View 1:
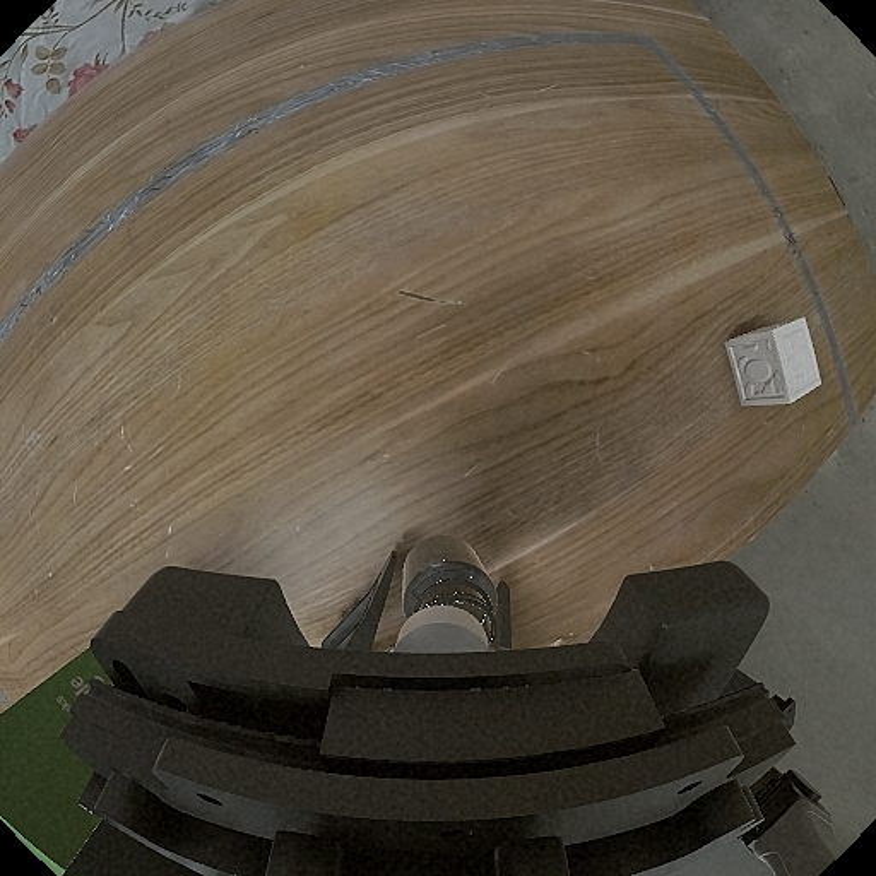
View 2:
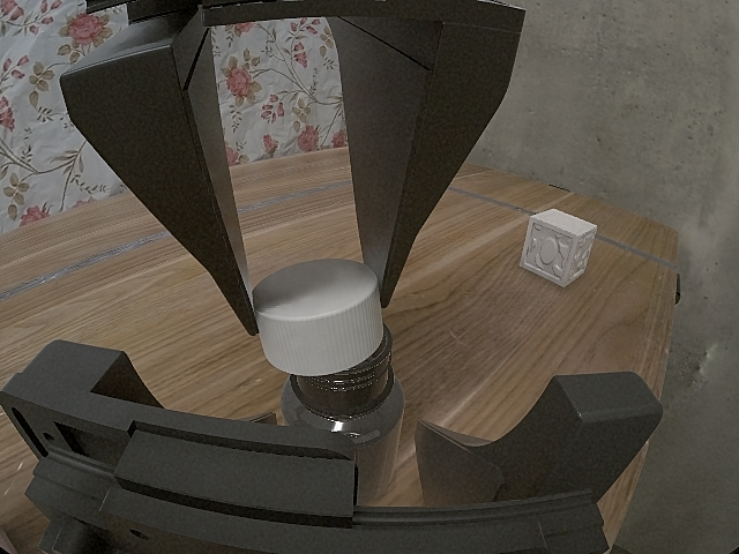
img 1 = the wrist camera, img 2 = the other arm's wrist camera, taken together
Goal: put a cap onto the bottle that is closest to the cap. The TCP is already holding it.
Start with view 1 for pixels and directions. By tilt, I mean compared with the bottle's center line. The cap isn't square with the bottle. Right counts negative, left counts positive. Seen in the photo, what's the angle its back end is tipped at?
5°

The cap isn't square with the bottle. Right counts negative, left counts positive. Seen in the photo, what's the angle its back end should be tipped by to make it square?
-5°

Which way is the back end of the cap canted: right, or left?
It's canted left.

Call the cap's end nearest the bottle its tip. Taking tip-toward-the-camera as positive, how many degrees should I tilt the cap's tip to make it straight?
7 degrees

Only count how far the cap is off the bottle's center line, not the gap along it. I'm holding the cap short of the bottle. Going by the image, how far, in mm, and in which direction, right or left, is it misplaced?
7 mm, left

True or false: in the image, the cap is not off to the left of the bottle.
False

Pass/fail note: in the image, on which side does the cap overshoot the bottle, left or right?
Left

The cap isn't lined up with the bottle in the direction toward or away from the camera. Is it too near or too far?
Too far

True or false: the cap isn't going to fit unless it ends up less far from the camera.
True
